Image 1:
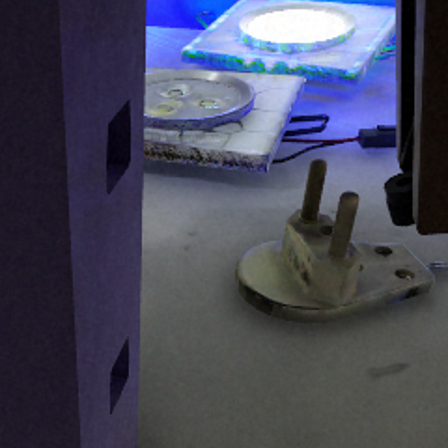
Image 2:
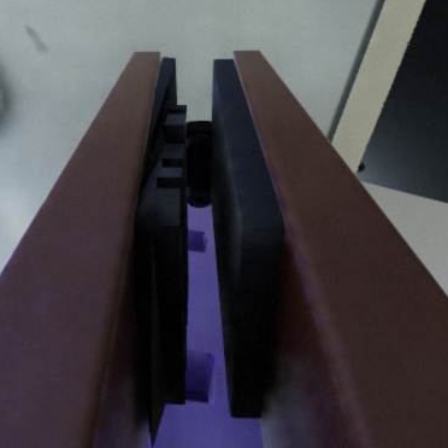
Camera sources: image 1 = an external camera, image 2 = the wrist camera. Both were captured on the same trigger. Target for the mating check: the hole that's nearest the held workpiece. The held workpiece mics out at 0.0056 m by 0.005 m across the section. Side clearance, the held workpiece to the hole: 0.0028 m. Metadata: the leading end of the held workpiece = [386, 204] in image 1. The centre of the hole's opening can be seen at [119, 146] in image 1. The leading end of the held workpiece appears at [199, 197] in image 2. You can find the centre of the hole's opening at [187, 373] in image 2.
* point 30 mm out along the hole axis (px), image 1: [352, 169]
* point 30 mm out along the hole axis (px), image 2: [209, 238]
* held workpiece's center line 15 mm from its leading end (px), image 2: [200, 139]
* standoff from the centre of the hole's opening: 34.8 mm
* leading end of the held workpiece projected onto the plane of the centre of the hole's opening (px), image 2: [176, 347]
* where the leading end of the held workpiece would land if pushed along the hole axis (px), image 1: [124, 173]

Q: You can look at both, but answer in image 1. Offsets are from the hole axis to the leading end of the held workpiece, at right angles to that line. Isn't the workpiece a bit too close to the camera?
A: No

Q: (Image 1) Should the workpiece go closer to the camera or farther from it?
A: Closer

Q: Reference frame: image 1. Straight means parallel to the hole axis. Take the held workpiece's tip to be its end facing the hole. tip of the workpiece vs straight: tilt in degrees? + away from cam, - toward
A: +5.2°

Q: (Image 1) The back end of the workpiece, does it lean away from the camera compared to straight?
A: No

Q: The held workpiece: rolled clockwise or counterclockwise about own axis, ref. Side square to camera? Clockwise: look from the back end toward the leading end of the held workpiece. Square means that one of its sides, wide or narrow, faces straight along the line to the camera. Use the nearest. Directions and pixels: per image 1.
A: counterclockwise

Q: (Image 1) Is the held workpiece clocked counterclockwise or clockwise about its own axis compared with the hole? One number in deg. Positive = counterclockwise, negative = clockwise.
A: 3.7
